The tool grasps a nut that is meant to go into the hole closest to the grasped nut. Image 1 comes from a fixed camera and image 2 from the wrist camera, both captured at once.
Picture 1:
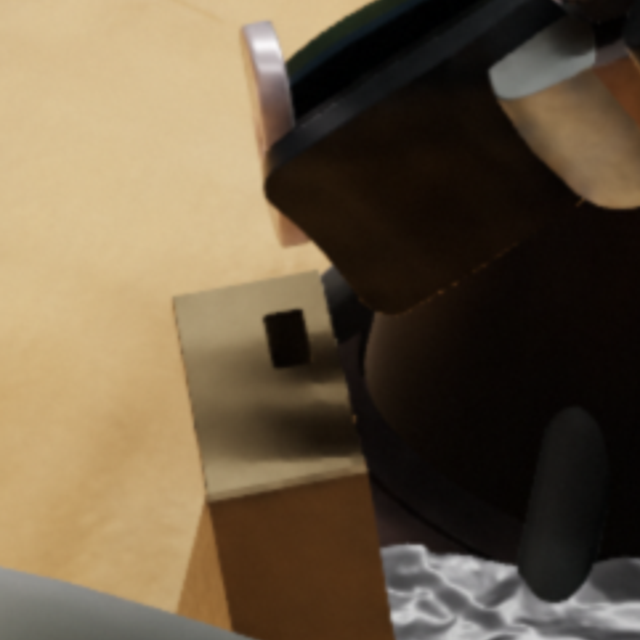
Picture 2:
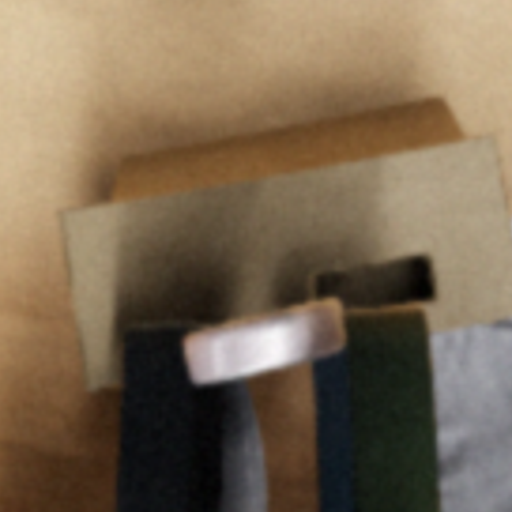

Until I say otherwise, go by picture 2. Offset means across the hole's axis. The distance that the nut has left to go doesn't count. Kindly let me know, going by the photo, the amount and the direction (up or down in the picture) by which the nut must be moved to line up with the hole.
Up, 3.1 mm
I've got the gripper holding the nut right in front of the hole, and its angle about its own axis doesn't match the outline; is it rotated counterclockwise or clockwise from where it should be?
It's rotated 4° counterclockwise from where it should be.
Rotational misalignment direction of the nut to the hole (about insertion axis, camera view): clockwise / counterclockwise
counterclockwise
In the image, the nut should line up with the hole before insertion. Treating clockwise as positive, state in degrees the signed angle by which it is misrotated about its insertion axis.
-4°
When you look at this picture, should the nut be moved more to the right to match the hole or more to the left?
right
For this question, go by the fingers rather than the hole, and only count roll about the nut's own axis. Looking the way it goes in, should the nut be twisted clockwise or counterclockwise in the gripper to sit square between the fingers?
It should be twisted clockwise in the gripper.
